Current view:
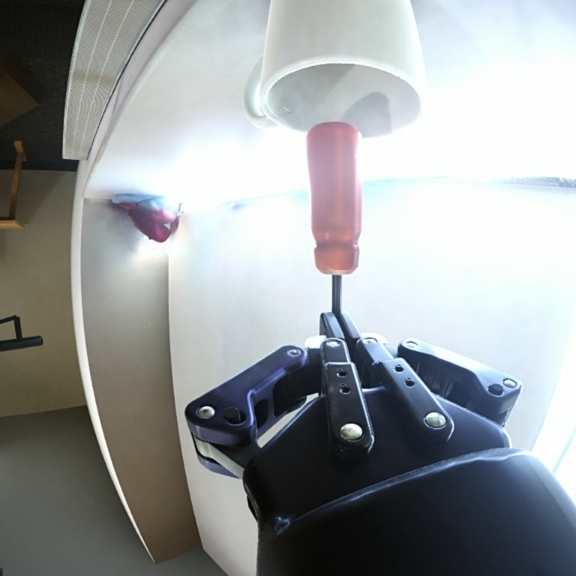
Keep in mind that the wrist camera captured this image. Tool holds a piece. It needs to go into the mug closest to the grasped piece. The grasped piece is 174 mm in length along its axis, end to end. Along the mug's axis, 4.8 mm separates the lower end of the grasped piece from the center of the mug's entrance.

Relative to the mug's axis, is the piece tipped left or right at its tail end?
right

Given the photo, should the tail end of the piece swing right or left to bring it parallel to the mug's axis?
left

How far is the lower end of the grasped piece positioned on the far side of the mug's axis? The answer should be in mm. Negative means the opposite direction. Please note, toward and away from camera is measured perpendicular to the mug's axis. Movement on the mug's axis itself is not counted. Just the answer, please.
20.2

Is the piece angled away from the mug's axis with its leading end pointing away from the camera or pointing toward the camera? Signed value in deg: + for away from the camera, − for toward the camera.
-1
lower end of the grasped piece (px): (333, 130)
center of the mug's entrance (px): (344, 108)
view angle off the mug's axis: 61 deg
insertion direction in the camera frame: [0.05, -0.99, -0.12]
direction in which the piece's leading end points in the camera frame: [-0.02, -0.99, -0.12]
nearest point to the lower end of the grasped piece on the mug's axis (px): (344, 116)
